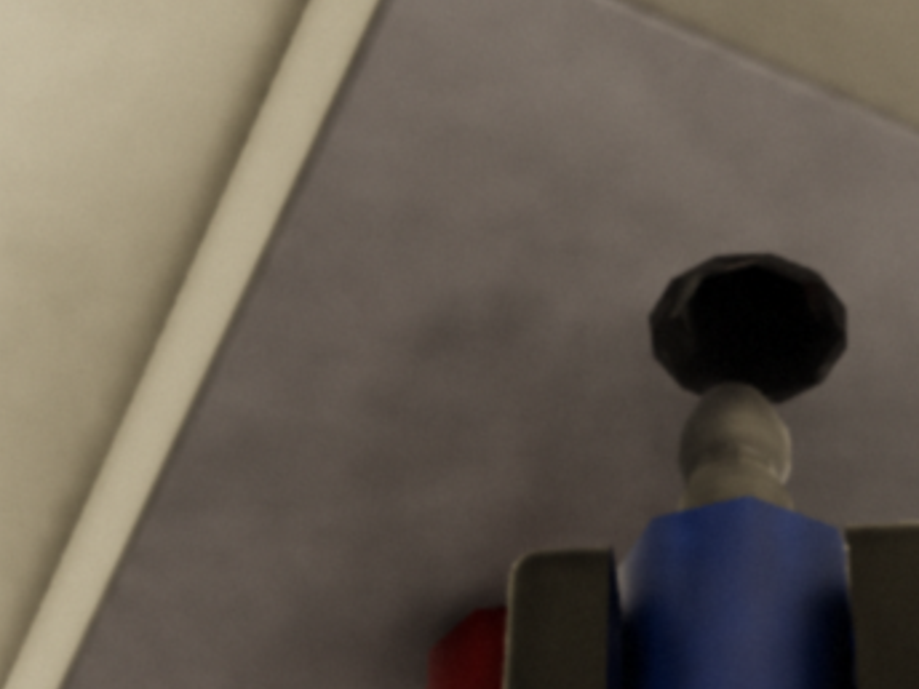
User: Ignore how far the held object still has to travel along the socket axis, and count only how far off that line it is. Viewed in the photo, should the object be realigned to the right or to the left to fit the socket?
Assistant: Right
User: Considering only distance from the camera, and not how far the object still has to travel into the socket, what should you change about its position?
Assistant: Move it farther from the camera
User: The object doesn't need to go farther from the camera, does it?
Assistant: Yes, it does.
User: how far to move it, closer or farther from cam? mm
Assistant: farther, 2 mm
